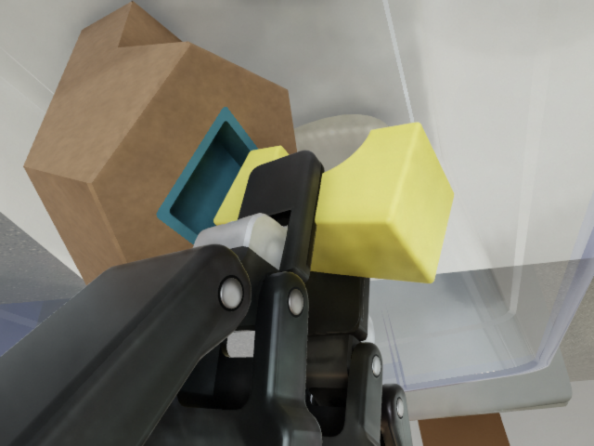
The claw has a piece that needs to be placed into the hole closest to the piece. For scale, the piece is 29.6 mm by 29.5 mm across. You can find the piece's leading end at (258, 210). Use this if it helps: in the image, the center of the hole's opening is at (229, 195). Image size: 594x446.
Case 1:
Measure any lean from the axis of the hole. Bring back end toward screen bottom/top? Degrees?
Toward screen bottom, 10°

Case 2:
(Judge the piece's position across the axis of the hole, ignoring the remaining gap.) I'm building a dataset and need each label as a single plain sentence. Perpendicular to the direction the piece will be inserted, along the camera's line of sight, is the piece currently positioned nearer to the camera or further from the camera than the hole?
It is positioned further from the camera.

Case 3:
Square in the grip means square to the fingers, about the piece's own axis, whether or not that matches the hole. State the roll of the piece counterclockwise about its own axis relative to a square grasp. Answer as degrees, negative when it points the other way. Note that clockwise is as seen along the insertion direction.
-1

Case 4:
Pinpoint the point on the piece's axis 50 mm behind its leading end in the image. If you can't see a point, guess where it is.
(390, 206)

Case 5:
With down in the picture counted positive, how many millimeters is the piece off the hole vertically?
2.9 mm

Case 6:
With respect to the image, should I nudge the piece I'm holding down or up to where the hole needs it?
up

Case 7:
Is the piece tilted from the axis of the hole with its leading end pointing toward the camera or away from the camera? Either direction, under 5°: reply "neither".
away

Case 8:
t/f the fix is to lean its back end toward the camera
false

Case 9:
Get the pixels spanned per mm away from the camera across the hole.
2.1

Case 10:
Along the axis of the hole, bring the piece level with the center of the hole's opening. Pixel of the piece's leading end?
(244, 207)

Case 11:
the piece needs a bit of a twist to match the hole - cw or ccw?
ccw

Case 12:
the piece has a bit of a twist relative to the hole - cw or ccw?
cw
